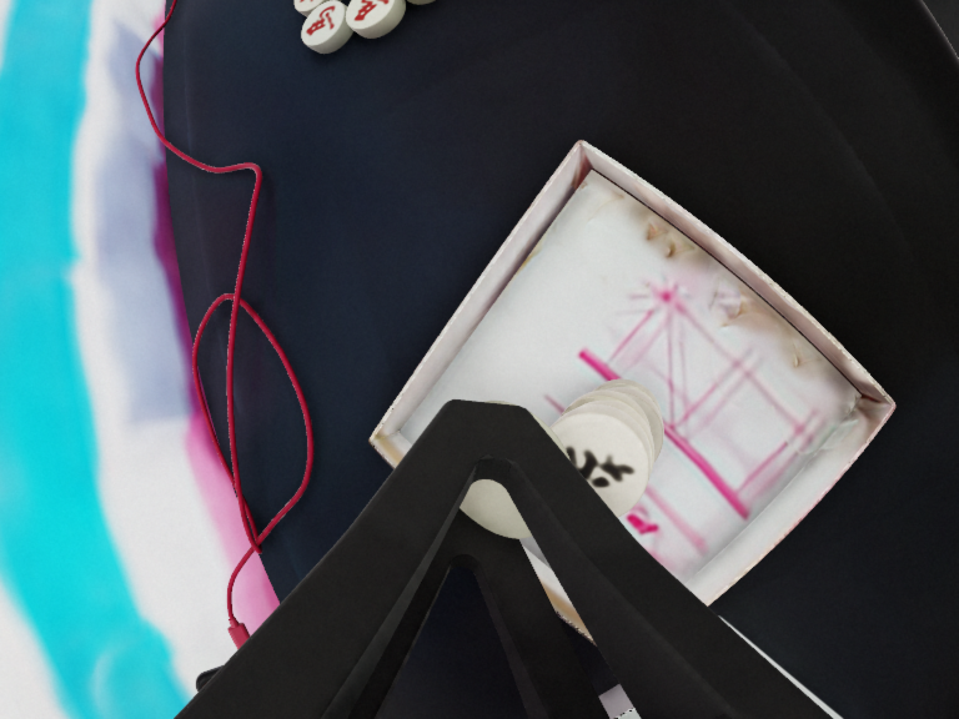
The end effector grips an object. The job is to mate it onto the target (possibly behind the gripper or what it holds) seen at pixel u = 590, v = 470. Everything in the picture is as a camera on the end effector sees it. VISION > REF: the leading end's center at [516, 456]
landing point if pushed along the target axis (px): [534, 439]

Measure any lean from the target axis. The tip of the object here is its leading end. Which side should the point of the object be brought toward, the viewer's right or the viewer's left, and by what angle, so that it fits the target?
The viewer's left, 17°

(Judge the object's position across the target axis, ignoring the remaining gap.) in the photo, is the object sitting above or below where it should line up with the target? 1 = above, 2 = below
1

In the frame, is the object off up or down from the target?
up

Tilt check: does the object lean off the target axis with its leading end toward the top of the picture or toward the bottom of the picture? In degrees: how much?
20° up

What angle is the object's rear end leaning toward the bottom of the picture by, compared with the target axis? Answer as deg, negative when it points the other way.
20
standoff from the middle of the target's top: 13.2 mm
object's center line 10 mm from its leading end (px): [486, 485]
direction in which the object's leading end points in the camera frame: [0.60, -0.42, 0.68]
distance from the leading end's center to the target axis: 14.6 mm
